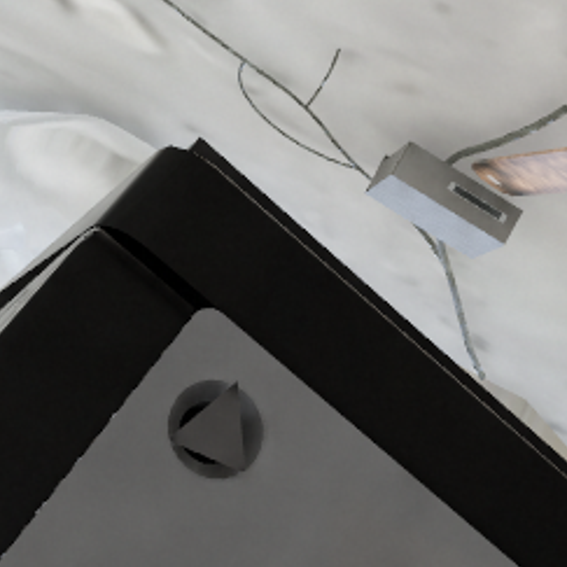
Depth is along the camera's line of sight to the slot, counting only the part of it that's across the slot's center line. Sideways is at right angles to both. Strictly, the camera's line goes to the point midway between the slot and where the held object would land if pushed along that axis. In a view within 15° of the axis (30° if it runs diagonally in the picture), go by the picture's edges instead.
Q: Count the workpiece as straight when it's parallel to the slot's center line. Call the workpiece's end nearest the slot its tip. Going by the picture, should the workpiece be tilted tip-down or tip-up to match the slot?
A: tip-down
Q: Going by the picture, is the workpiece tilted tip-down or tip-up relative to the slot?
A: tip-up
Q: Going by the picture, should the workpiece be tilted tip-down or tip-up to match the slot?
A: tip-down
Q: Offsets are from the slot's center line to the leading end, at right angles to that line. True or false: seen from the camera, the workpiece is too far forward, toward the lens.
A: False
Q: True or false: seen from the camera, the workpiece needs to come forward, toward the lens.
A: True
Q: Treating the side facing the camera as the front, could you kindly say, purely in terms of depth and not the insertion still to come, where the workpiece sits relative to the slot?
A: Behind it
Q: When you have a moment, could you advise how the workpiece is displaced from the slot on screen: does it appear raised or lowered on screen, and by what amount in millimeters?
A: Raised, 4 mm
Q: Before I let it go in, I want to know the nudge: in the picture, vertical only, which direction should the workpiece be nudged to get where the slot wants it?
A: Down
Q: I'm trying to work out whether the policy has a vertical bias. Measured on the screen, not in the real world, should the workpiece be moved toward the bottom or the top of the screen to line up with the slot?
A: Bottom
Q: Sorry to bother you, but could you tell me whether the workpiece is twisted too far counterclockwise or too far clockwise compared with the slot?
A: Clockwise
